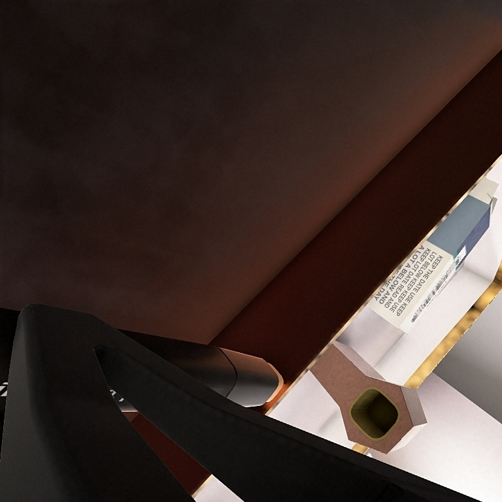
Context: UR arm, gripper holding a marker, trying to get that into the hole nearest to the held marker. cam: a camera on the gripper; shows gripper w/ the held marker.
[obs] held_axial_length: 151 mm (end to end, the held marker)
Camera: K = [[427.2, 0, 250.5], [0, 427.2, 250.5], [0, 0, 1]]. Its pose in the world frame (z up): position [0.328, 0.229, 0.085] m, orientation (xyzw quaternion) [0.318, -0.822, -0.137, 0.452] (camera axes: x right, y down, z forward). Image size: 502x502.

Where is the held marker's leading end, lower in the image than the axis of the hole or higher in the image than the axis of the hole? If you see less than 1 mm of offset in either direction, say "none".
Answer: higher
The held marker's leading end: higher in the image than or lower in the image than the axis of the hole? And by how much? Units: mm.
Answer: higher, 11 mm
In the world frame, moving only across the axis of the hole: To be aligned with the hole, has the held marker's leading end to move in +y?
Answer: yes
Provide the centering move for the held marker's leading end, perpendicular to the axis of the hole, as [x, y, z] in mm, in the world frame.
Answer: [-0.1, 0.9, 14.9]
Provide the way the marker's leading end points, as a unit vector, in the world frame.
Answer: [-0.98, -0.18, 0.07]
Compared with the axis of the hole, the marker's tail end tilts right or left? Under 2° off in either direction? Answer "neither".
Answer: left
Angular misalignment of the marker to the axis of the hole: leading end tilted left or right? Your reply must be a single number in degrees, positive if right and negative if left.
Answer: 5
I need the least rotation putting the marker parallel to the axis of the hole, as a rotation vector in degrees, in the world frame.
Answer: [0, -4, -4]
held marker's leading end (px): [268, 382]
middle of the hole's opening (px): [373, 413]
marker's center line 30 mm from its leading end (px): [211, 377]
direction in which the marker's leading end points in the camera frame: [0.55, 0.29, 0.79]
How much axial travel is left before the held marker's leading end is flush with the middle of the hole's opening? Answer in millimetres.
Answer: Can't tell exactly when looking along the axis: roughly 93 to 118 mm. A side view would settle it.
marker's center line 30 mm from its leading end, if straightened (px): [219, 377]
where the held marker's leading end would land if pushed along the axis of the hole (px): [351, 391]
